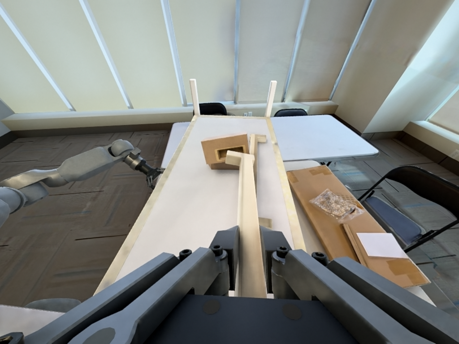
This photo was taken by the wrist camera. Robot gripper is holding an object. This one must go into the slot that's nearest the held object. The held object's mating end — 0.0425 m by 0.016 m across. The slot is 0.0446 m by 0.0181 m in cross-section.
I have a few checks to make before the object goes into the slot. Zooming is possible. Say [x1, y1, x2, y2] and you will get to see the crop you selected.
[180, 120, 300, 240]
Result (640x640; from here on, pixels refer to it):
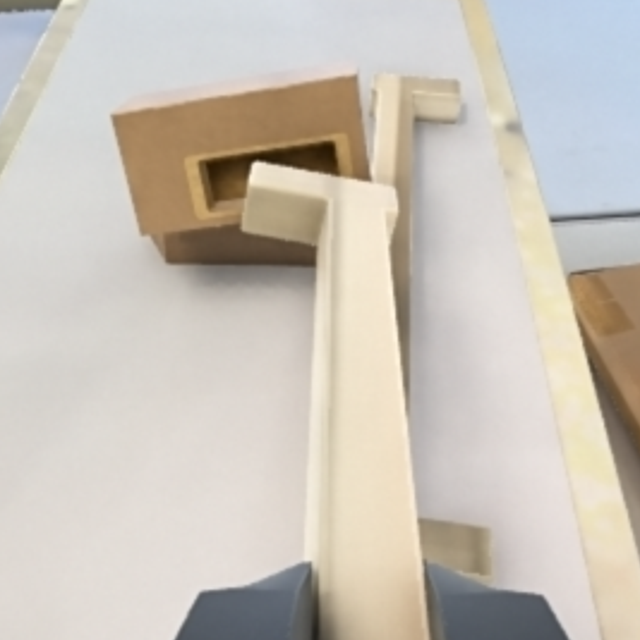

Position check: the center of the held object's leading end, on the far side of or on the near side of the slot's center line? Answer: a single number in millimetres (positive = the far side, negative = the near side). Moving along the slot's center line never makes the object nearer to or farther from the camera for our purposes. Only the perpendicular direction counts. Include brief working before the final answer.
Leading end at (319, 197), slot at (269, 177)
Gap along the axis ≈ 19.3 mm
Pushed straight in, it lands at (322, 178)
Its miss has a component of 11.6 px to the near side
Scale that way ≈ 3.0 px/mm
Offset = 11.6 / 3.0 = 3.9 mm
Answer: -3.9

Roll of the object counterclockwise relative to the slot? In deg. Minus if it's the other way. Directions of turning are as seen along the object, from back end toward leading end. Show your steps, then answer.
Across its leading end, its midline runs from (249, 184) to (389, 209)
Matched to the slot, that would run from (249, 206) to (391, 187)
So it's rolled about 20° clockwise
Answer: -20

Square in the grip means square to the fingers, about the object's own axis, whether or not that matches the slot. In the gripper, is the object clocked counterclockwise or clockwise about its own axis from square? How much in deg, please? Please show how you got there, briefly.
Across its leading end, its midline runs from (249, 184) to (389, 209)
Square in the fingers, that would run from (248, 200) to (391, 193)
So it's rolled about 15° clockwise
Answer: 15 deg clockwise

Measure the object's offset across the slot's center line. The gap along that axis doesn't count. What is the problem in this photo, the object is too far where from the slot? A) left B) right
B

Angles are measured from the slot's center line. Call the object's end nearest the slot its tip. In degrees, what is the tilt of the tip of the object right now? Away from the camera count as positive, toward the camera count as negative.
-7°

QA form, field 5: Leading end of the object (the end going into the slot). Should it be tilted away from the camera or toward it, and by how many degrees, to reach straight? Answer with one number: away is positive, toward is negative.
7°
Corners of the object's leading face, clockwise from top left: (253, 159), (396, 185), (383, 232), (245, 207)
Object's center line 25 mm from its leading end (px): (317, 237)
